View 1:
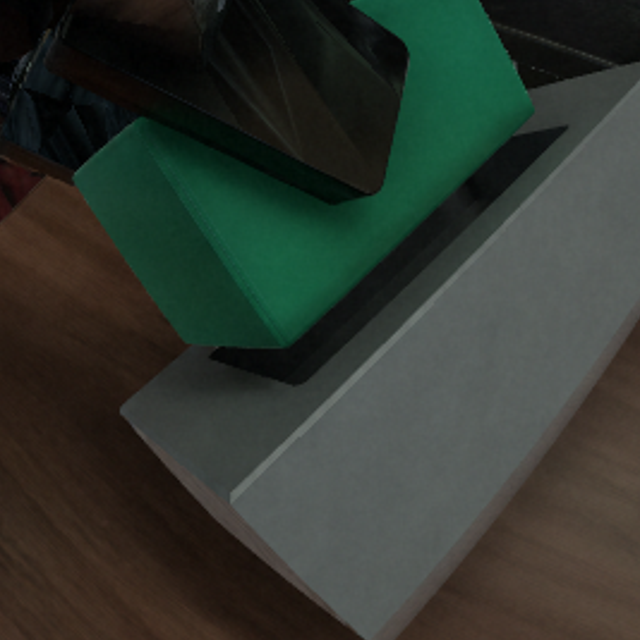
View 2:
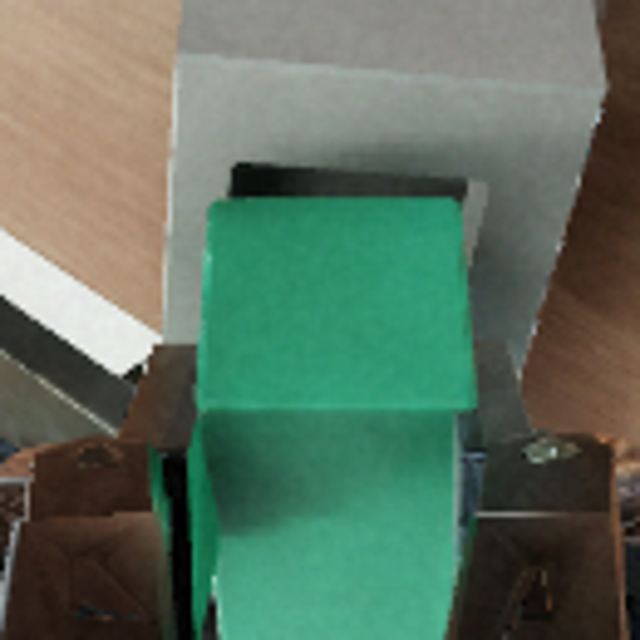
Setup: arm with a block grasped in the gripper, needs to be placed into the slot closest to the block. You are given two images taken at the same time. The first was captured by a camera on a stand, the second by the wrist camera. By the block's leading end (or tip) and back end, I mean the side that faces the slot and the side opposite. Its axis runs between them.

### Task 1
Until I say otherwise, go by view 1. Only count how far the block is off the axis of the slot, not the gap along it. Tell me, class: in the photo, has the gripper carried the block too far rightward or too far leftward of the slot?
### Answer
It has carried it too far leftward.
